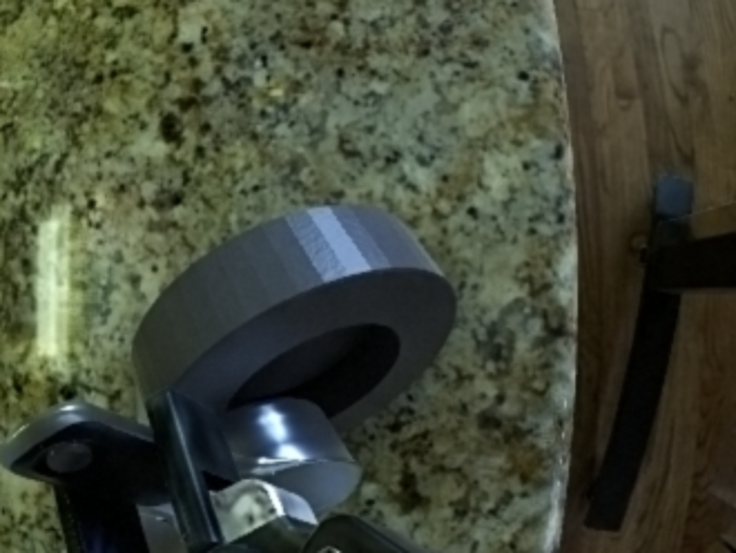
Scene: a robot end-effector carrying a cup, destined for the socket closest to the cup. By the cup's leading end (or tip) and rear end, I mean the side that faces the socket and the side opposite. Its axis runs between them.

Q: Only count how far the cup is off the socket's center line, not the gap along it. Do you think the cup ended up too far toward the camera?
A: No
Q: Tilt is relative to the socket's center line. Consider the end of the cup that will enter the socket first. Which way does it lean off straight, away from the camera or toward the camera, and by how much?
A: Away from the camera, 3°
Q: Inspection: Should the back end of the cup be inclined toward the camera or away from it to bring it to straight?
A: The back end should be inclined 3° away from the camera.
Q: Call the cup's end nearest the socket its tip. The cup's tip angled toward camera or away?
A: away
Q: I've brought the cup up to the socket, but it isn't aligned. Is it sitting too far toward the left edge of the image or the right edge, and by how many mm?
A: The left edge, 28 mm
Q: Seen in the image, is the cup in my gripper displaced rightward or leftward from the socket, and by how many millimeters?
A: Leftward, 28 mm
